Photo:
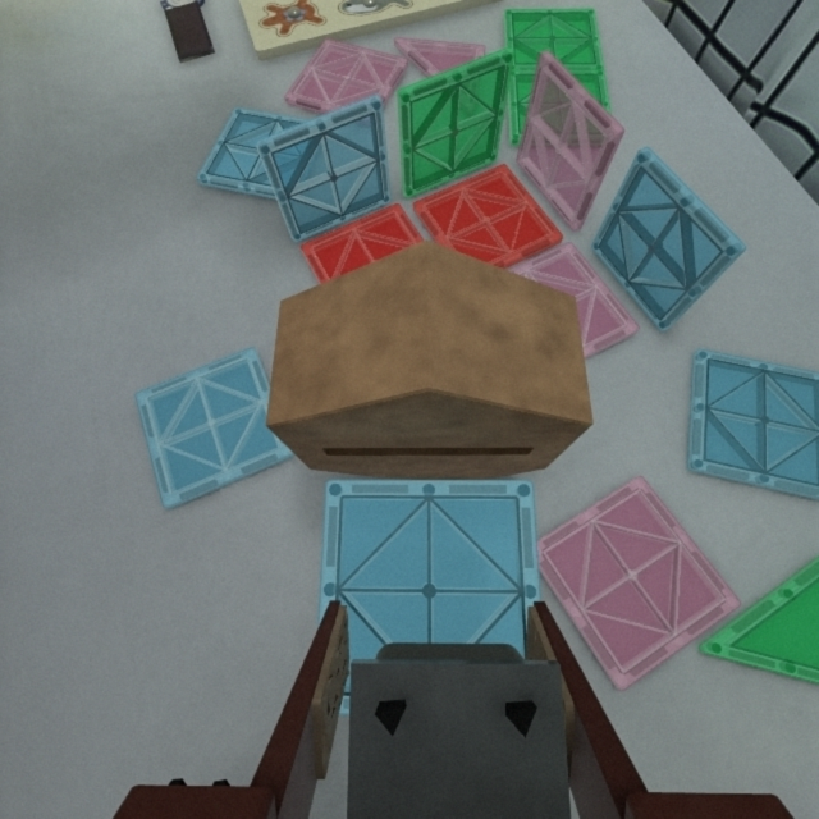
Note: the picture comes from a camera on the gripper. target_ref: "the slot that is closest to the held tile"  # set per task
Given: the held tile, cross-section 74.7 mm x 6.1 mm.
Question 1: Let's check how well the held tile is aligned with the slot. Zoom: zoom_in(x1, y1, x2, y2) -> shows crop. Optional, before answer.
zoom_in(170, 360, 620, 810)
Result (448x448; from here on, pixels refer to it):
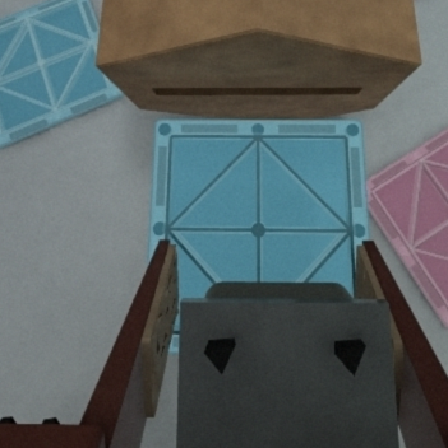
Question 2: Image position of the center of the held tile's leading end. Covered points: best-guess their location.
[257, 120]
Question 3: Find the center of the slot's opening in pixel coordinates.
[256, 91]
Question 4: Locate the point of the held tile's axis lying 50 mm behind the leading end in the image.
[258, 269]
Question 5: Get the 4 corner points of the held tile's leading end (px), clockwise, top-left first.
[156, 119], [360, 119], [357, 121], [159, 121]
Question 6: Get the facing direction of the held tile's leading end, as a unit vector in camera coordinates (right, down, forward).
[0.01, -0.96, 0.27]
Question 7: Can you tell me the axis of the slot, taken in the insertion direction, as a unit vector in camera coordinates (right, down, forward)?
[0.00, -0.94, 0.35]
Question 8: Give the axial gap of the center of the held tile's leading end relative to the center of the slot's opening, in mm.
12.3 mm
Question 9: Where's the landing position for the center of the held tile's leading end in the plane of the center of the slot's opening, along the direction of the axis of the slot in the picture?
[257, 87]
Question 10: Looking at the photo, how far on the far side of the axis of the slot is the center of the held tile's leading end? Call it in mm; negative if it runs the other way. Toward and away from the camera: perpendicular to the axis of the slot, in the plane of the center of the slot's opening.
-5.2
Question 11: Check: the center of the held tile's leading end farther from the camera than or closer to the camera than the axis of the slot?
closer
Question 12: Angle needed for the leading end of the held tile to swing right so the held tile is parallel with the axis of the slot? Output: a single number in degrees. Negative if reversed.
0
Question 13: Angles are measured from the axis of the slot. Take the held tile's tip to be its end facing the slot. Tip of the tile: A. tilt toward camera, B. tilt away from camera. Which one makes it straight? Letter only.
B
